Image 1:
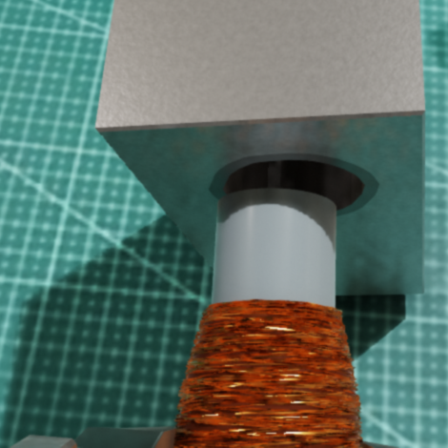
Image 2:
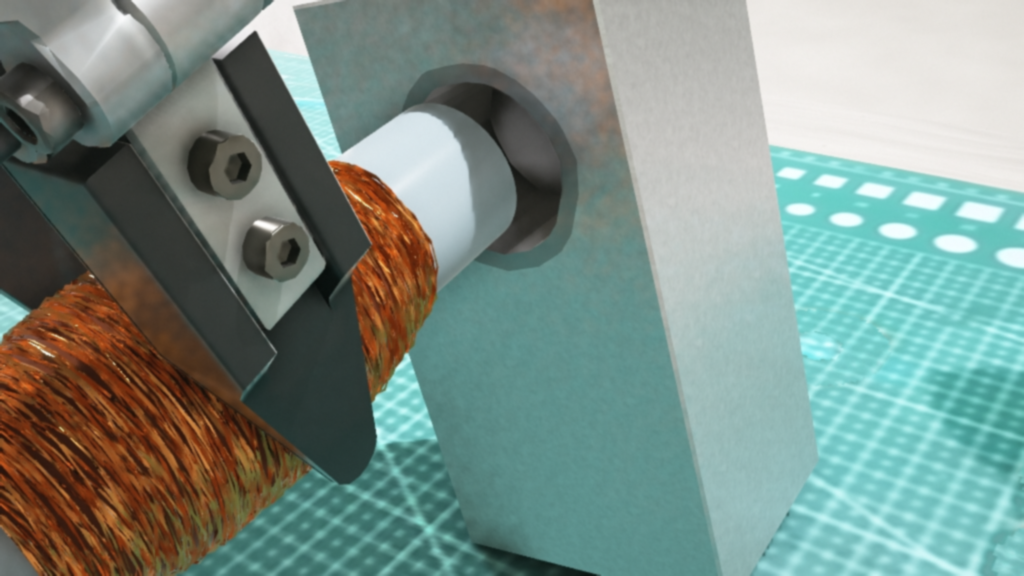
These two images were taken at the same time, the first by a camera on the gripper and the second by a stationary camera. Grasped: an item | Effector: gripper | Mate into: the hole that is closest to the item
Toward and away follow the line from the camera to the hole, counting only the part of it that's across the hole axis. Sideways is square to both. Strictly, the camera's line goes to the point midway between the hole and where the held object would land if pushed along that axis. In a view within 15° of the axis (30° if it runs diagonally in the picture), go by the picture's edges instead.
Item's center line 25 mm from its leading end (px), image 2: [349, 255]
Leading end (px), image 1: [277, 206]
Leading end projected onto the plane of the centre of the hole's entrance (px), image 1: [277, 188]
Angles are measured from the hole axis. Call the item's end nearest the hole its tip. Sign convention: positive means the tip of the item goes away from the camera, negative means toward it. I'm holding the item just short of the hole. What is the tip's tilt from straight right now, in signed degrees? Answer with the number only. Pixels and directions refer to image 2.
-3
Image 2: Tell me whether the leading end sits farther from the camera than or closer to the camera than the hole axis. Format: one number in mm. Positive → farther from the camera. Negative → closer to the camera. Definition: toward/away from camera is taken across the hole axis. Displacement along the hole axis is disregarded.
+2.6
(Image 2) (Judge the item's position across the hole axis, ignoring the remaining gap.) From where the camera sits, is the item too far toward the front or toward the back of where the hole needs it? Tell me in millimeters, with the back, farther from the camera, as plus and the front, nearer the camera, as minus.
+2.6 mm
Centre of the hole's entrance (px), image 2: [484, 170]
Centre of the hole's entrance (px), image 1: [293, 189]
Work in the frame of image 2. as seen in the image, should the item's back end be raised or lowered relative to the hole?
it should be raised.
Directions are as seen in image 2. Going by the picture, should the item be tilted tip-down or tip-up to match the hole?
tip-down
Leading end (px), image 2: [451, 174]
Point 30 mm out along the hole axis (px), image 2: [361, 250]
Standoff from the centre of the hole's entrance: 4.1 mm
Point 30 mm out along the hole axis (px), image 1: [290, 330]
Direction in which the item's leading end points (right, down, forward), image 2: [0.55, -0.53, 0.64]
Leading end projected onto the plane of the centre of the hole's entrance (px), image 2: [466, 165]
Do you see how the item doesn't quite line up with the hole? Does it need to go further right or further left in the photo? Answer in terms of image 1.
It needs to go further right.
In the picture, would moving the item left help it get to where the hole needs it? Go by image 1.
No
